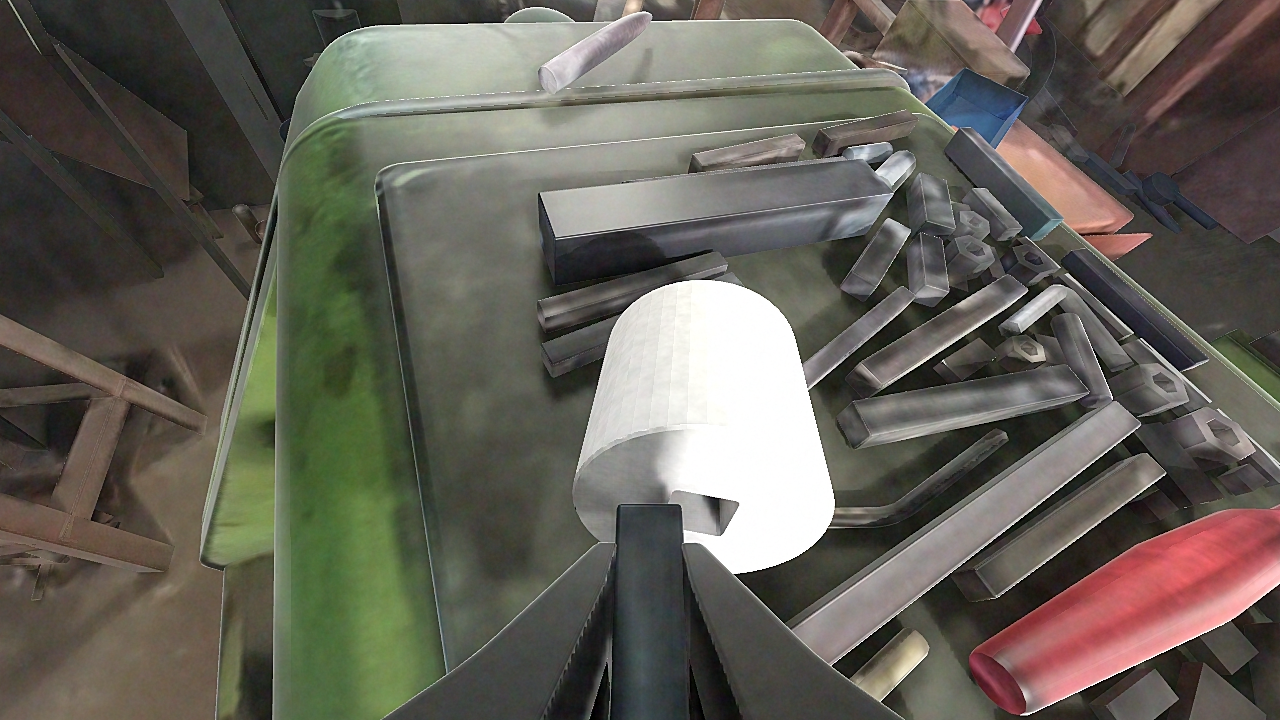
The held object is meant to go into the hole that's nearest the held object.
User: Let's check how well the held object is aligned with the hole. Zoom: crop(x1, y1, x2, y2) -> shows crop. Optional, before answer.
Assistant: crop(530, 310, 940, 720)
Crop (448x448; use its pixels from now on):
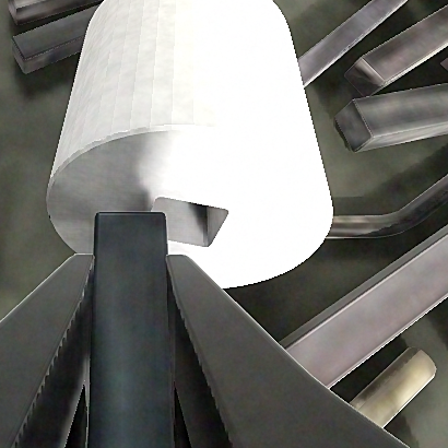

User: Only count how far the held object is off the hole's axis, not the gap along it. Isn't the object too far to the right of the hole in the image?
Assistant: No

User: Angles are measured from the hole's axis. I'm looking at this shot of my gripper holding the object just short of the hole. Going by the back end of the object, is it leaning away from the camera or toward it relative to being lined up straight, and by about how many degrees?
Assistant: Away from the camera, 13°

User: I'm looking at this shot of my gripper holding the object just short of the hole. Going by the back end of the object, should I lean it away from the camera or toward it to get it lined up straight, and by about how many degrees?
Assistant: Toward the camera, 13°

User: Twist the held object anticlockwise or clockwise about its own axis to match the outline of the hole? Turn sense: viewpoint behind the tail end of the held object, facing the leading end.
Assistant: Clockwise

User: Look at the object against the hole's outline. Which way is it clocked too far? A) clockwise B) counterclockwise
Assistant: B

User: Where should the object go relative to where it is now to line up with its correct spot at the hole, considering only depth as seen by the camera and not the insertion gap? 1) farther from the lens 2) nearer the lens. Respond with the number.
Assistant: 1
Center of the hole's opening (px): (184, 223)
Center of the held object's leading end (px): (130, 222)
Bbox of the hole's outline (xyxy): [141, 195, 231, 248]
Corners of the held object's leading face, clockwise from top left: (94, 209), (166, 209), (163, 233), (98, 233)
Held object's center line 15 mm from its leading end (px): (131, 341)
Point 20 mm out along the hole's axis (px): (183, 366)
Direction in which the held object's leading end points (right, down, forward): [0.01, -0.80, 0.60]
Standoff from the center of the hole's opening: 3.8 mm
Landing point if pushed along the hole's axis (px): (132, 199)
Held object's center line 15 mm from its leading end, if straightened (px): (119, 332)
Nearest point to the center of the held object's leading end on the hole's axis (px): (184, 245)
